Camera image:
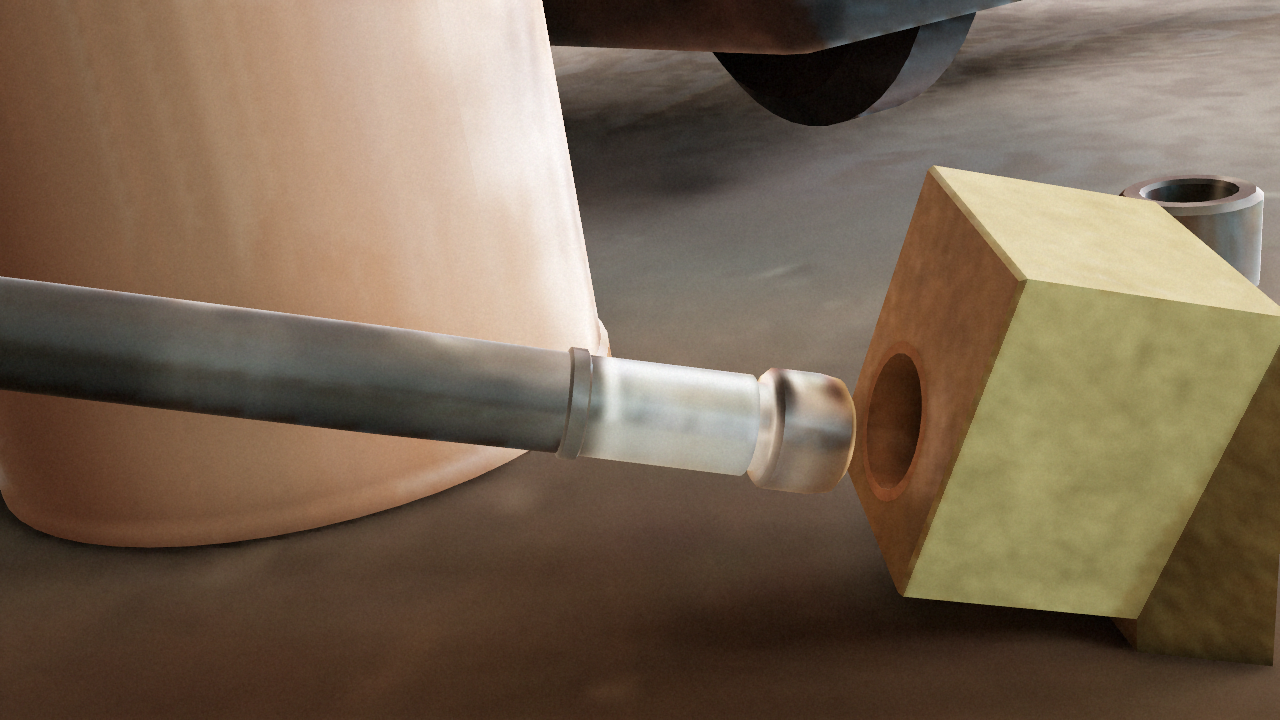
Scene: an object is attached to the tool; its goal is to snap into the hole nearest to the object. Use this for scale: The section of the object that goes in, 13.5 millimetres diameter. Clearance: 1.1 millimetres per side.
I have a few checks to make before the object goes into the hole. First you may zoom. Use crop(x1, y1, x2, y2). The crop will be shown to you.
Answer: crop(410, 110, 1020, 720)
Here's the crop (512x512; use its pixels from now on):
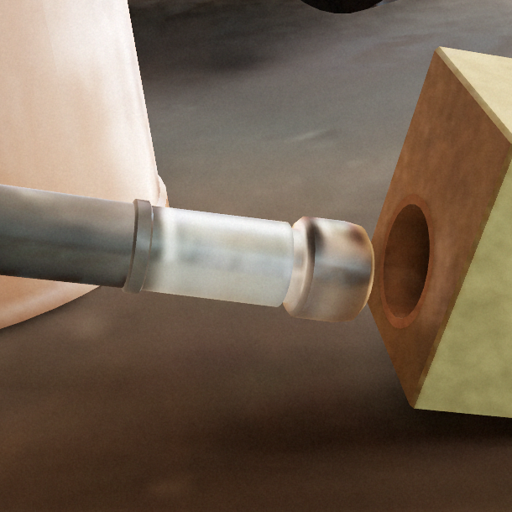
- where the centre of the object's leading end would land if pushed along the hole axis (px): [407, 279]
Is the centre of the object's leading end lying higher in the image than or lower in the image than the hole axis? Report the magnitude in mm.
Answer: lower, 2.5 mm
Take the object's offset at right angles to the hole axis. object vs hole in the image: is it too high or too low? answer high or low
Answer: low
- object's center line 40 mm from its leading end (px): [62, 237]
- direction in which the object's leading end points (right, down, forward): [0.98, 0.13, 0.18]
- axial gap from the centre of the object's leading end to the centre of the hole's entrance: 6.8 mm
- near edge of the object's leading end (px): [377, 276]
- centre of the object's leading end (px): [360, 274]
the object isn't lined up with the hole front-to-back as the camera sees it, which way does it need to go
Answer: back, away from the camera
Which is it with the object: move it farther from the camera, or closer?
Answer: Move it farther from the camera, 1.6 mm.
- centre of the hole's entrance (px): [405, 260]
